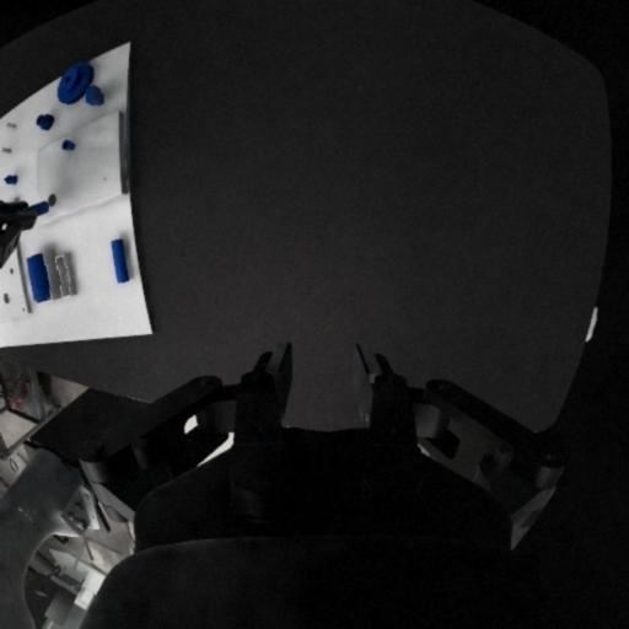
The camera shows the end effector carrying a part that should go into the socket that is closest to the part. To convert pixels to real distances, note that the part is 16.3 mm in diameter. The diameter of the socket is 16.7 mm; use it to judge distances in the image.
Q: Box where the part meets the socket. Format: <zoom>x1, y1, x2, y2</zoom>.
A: <zoom>0, 140, 130, 270</zoom>
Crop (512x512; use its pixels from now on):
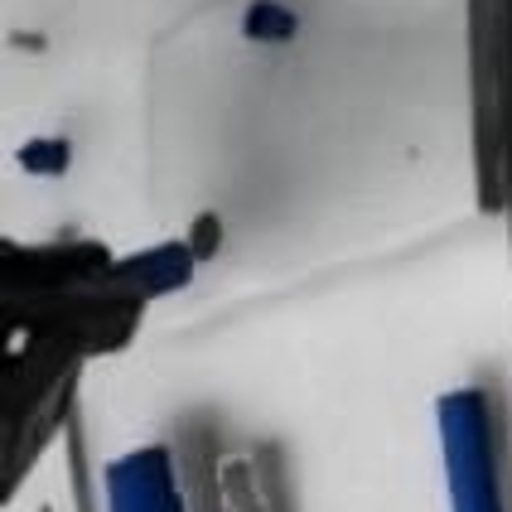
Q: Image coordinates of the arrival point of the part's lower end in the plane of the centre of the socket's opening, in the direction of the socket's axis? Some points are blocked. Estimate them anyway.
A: (198, 263)
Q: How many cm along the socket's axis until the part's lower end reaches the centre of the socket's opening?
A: 0.92 cm
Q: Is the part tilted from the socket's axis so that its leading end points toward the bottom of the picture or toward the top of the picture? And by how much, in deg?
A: Up, 15 degrees
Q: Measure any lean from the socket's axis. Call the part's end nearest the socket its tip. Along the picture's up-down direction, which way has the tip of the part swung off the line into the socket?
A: Upward
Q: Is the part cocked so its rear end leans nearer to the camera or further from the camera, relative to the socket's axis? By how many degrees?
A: Can't tell exactly from this view: somewhere between 8 degrees nearer and 26 degrees further. I'd look again from closer, or from another side.
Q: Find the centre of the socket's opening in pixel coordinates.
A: (204, 236)
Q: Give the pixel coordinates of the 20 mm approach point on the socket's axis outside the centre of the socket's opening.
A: (162, 235)
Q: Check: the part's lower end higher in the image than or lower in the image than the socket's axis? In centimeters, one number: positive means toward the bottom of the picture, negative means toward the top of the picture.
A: 0.86
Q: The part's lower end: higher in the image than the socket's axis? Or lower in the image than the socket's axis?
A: Lower
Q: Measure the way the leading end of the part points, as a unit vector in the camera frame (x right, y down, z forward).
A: [0.09, -0.50, 0.86]
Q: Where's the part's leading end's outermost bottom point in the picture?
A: (181, 287)
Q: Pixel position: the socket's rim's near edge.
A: (219, 237)
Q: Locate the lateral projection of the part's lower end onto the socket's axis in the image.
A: (185, 236)
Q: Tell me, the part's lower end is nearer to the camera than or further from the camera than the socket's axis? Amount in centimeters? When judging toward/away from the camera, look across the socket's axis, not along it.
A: Hard to tell from this view: somewhere between 0.20 cm nearer and 1.00 cm further. I'd look again from closer, or from another side.
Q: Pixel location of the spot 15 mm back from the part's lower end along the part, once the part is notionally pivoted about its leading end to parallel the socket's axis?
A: (147, 263)
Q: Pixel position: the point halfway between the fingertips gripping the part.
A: (101, 292)
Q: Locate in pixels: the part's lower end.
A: (179, 263)
